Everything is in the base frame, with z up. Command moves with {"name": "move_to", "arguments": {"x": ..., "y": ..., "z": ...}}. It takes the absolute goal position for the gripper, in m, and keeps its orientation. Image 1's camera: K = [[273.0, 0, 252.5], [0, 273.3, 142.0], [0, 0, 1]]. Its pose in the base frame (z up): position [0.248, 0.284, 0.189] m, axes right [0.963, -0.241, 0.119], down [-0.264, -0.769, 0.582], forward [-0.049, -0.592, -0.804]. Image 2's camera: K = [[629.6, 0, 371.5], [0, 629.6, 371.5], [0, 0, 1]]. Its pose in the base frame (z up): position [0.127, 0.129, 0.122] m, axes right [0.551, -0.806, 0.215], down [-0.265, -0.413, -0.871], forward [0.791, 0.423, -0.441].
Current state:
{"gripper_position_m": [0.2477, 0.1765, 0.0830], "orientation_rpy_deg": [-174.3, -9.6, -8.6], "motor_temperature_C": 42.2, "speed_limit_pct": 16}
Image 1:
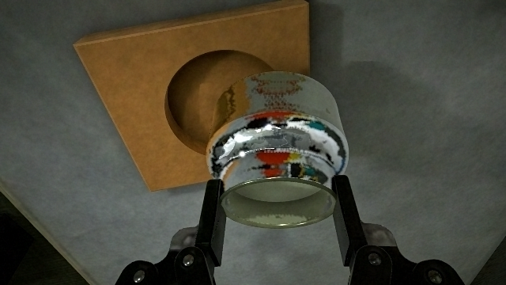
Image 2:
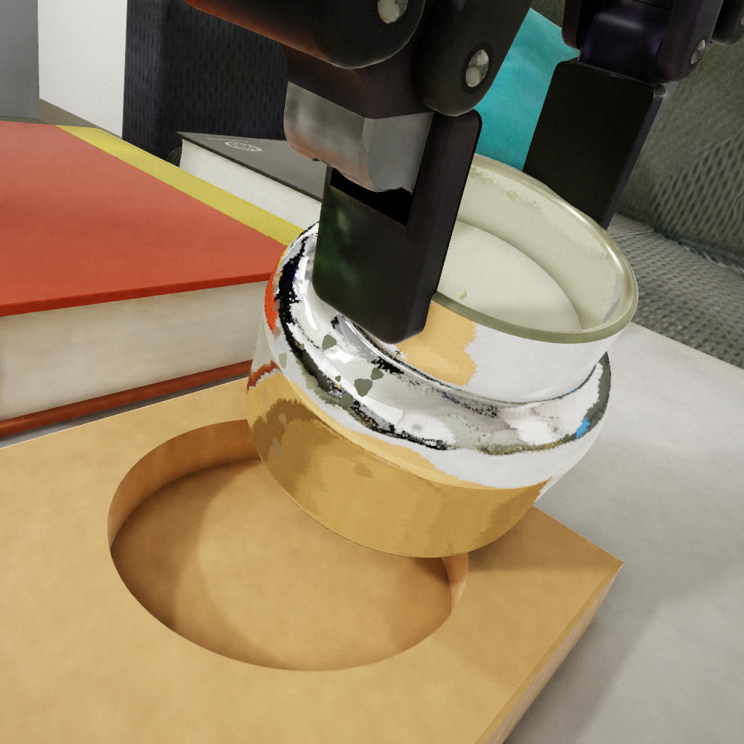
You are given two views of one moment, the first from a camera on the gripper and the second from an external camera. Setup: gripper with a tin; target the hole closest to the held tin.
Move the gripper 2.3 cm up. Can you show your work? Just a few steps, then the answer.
Now at [0.2477, 0.1765, 0.0830]
Move by [0.0000, 0.0000, 0.0230]
x: 0.2477 + 0.0000 = 0.2477
y: 0.1765 + 0.0000 = 0.1765
z: 0.0830 + 0.0230 = 0.1060
Answer: {"name": "move_to", "arguments": {"x": 0.2477, "y": 0.1765, "z": 0.1060}}
